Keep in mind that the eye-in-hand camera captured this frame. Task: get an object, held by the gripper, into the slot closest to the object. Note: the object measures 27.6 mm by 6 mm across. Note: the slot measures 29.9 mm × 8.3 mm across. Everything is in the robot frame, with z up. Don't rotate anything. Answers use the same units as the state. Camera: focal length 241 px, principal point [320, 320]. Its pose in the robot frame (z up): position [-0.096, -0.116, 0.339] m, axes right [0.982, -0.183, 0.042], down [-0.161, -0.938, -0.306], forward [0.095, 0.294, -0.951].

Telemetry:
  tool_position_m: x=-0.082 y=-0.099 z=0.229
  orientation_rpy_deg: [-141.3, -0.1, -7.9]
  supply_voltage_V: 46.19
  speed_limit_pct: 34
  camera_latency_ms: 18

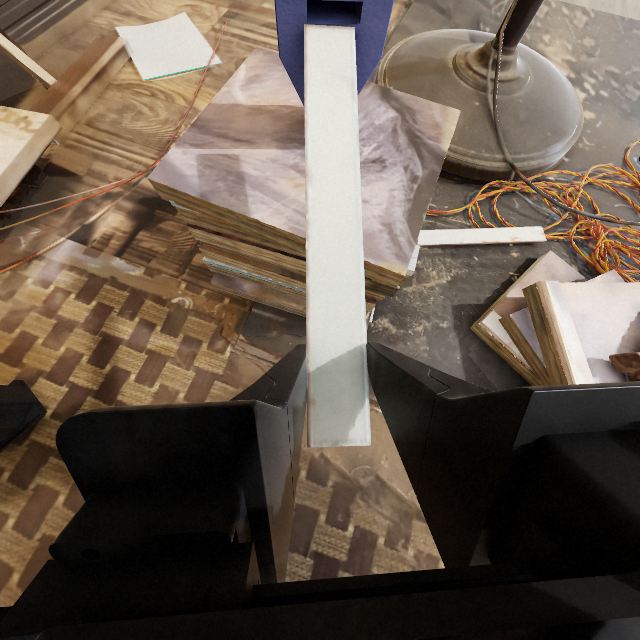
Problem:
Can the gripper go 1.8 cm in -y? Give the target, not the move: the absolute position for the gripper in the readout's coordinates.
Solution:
x=-0.082 y=-0.117 z=0.229
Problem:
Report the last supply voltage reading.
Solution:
46.19 V
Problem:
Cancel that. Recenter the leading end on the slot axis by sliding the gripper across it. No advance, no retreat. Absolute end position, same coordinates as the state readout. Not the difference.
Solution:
x=-0.079 y=-0.099 z=0.234
